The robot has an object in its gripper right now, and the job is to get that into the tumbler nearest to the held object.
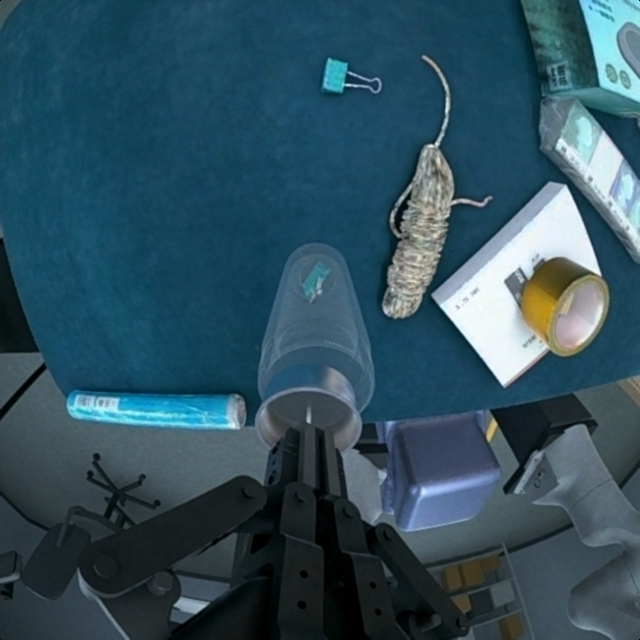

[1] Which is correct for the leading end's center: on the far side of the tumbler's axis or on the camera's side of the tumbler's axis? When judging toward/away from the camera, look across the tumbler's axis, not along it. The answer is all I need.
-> Far side

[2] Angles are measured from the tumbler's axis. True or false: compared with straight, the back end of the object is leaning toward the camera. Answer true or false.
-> true

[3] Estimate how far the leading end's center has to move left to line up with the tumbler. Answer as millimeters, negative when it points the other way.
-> -3.5
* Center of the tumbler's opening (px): x=316, y=390
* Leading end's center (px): x=309, y=400
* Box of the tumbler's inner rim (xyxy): [264, 347, 367, 424]
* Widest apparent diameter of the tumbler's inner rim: 103 px
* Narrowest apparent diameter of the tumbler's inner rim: 78 px
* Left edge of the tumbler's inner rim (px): x=264, y=389
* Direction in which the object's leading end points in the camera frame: [0.00, -0.42, 0.91]
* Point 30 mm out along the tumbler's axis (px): x=316, y=433
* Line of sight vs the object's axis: 40 deg
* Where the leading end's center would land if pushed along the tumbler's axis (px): x=309, y=397
